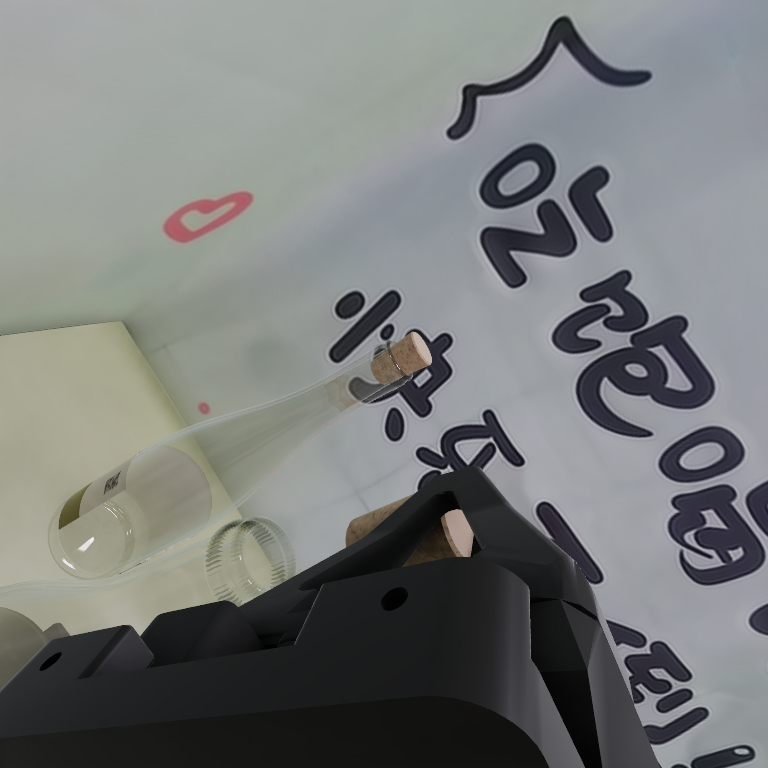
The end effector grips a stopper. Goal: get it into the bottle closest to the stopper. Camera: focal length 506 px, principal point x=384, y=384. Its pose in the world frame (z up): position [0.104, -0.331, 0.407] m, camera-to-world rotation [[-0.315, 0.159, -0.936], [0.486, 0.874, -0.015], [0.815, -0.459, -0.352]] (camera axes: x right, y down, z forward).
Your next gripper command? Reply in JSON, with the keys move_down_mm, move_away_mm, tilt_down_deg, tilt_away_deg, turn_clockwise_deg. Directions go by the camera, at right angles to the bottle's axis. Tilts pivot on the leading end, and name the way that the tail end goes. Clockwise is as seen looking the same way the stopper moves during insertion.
{"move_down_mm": -8.8, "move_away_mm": 1.4, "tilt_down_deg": -7, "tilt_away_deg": 1, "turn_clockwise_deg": 0}
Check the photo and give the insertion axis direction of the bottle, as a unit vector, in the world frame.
[0.00, 0.00, -1.00]
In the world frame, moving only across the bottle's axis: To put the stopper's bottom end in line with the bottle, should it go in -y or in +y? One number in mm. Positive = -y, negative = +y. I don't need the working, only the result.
8
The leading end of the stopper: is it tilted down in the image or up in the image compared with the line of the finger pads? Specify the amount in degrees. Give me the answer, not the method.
Down, 3 deg
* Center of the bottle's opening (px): x=270, y=555
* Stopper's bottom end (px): x=359, y=546
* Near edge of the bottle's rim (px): x=248, y=564
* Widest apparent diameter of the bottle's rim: 68 px
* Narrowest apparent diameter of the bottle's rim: 44 px
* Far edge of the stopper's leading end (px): x=372, y=540
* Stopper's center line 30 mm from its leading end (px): x=449, y=523
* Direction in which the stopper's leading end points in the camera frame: [-0.85, 0.35, 0.40]
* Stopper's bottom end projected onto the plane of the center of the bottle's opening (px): x=277, y=582
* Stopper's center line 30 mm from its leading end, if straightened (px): x=445, y=509
